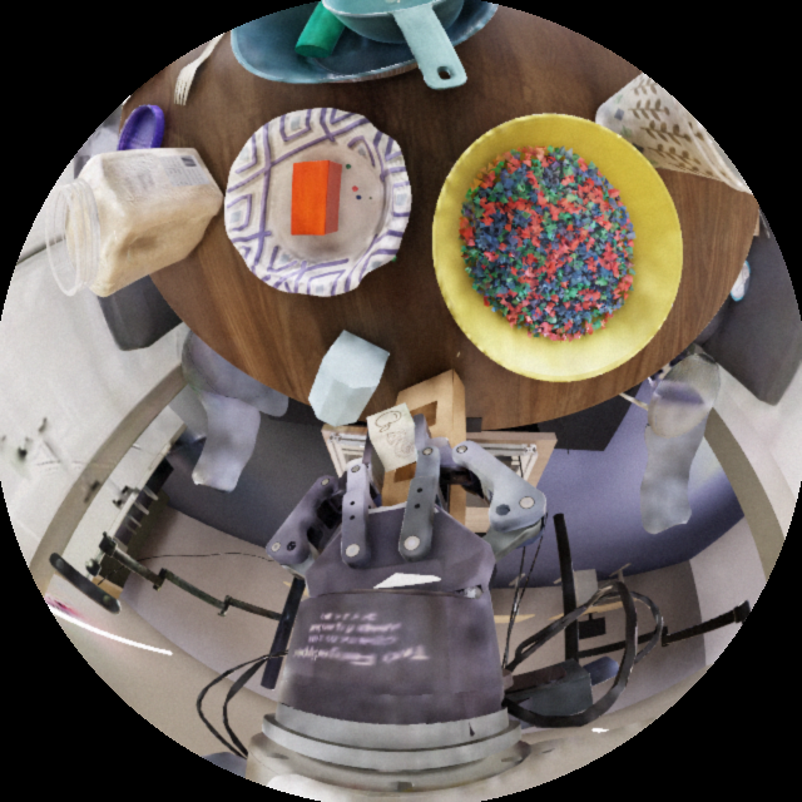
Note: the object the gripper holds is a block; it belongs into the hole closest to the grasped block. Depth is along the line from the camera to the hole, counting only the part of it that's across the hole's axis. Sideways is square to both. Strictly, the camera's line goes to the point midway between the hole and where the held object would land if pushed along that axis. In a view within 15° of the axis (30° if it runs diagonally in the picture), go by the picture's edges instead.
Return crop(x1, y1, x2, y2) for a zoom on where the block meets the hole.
crop(320, 370, 450, 500)
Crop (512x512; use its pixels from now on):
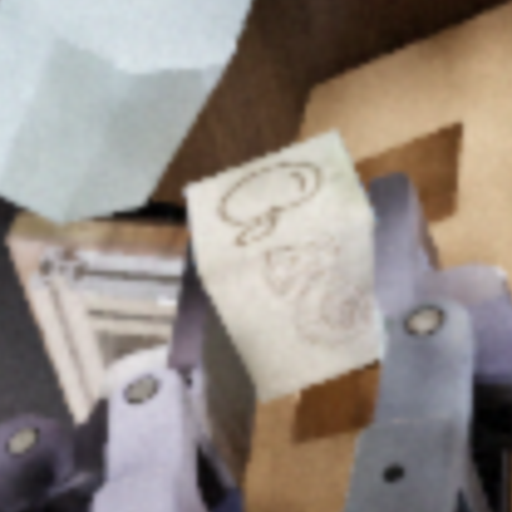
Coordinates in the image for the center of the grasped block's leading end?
(326, 325)
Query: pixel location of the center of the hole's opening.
(370, 362)
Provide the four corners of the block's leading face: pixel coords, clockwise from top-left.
(241, 308), (384, 253), (422, 344), (261, 405)
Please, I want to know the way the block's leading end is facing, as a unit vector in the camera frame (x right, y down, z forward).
[0.32, 0.83, 0.46]
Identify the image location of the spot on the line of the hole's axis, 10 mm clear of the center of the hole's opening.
(341, 330)
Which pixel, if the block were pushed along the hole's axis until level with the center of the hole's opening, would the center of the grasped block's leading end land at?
(359, 362)
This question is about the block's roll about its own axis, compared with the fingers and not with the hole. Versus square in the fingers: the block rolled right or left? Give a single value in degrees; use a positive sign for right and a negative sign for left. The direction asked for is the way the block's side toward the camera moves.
11.3
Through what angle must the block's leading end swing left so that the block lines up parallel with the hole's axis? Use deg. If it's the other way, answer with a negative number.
-14.6
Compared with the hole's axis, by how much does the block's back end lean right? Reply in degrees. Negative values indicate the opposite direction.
14.6
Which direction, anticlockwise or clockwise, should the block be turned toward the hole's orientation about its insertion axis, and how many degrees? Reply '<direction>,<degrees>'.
clockwise,22.9
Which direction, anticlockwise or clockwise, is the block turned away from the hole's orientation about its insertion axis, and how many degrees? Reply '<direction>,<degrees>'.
anticlockwise,22.9
